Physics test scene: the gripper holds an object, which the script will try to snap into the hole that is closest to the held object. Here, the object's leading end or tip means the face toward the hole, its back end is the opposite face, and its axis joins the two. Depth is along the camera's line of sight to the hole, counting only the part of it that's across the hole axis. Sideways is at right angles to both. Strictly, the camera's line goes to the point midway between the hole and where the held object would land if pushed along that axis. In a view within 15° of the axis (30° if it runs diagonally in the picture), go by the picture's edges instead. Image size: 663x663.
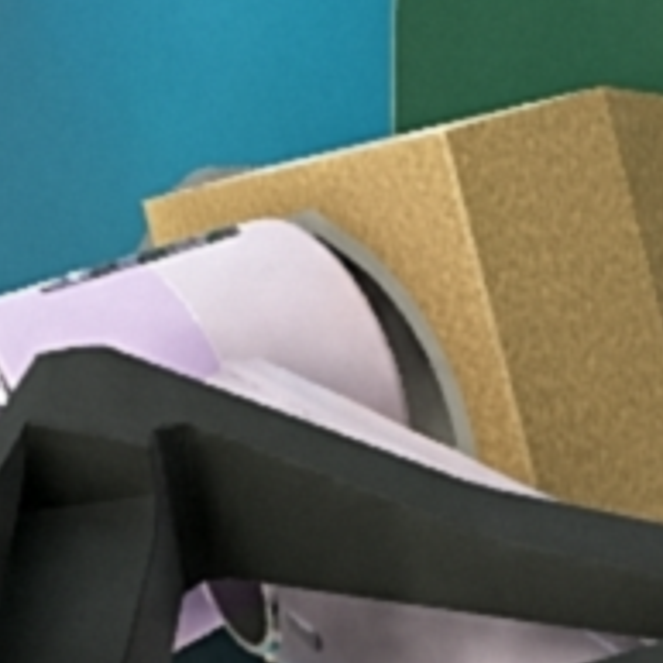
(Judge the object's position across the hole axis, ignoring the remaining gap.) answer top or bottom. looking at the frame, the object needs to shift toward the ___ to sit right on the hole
bottom

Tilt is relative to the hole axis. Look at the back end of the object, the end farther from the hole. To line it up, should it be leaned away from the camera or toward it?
Toward it

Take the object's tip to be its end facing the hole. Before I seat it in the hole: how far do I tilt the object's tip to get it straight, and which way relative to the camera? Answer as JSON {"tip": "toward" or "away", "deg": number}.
{"tip": "away", "deg": 2}

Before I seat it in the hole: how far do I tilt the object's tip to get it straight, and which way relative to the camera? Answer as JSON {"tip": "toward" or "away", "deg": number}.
{"tip": "away", "deg": 2}
